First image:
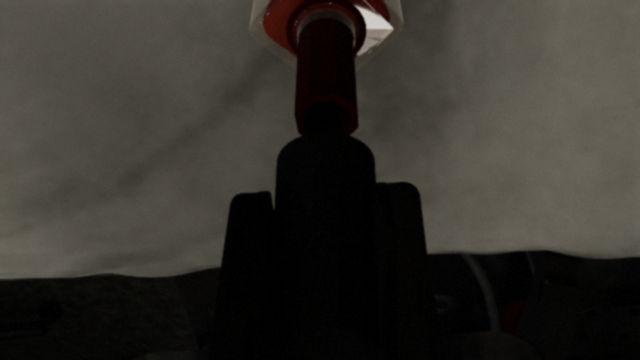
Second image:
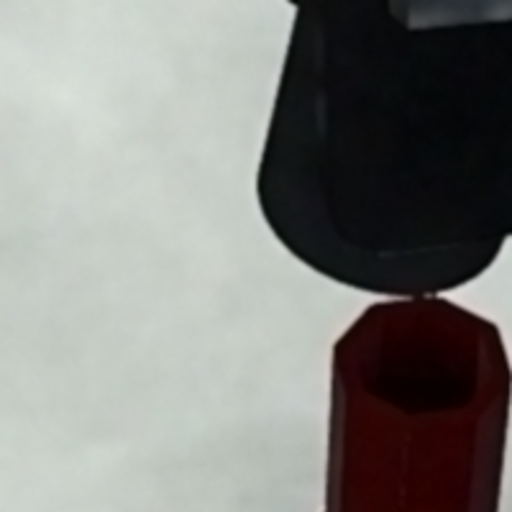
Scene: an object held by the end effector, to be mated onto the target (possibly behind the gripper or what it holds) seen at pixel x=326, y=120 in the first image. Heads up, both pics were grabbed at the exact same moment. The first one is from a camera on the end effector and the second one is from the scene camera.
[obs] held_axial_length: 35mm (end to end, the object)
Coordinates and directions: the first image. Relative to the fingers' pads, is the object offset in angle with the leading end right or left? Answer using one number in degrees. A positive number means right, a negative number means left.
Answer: 0
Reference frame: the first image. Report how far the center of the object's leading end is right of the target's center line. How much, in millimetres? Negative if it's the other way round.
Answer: -0.2
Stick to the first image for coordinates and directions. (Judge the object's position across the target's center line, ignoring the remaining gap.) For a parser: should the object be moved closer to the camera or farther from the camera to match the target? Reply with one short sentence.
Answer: It should be moved farther from the camera.
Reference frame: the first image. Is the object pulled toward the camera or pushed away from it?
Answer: pulled
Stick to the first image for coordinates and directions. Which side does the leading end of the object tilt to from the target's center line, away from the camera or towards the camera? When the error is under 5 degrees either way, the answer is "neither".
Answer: towards
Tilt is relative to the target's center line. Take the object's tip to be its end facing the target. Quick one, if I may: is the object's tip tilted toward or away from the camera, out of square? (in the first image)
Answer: Toward
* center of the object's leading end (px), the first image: (325, 163)
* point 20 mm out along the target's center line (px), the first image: (327, 193)
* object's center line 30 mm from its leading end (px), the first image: (327, 324)
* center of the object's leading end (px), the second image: (382, 204)
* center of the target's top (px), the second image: (423, 361)
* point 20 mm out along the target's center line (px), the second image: (439, 158)
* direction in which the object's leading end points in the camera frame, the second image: [-0.24, 0.61, 0.76]
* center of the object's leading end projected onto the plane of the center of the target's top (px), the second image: (372, 365)
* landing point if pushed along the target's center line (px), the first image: (325, 105)
